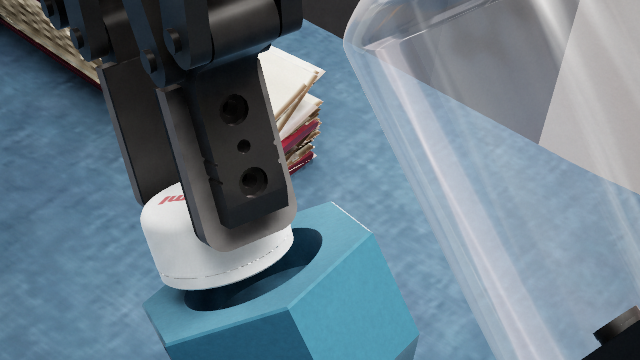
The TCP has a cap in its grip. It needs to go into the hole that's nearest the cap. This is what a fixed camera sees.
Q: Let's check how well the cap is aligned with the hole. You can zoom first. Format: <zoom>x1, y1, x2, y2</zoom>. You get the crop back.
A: <zoom>90, 30, 420, 360</zoom>
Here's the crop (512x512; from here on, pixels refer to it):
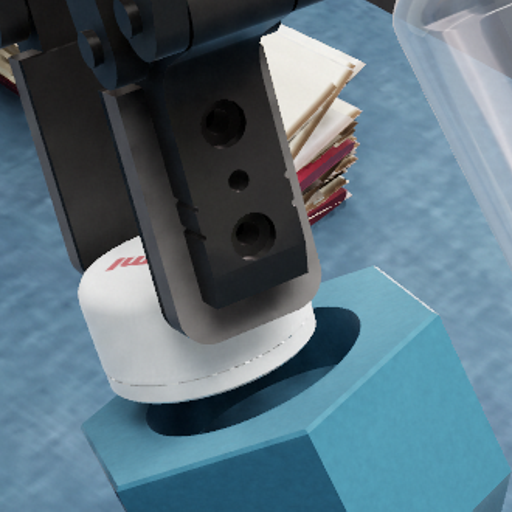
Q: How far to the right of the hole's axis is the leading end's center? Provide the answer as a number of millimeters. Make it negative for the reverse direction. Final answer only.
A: -4.2
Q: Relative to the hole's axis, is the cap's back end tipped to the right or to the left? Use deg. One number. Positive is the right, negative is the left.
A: 7.8
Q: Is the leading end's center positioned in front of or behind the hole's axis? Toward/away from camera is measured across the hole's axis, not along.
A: Behind
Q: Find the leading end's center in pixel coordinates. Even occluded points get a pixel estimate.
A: (213, 355)
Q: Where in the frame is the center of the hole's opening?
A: (252, 369)
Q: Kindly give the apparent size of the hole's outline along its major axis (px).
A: 236
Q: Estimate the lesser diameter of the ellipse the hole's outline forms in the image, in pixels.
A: 84
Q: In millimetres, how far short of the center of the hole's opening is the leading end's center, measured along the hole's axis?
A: 3.0 mm
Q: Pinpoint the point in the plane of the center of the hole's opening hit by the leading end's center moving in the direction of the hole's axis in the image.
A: (221, 372)
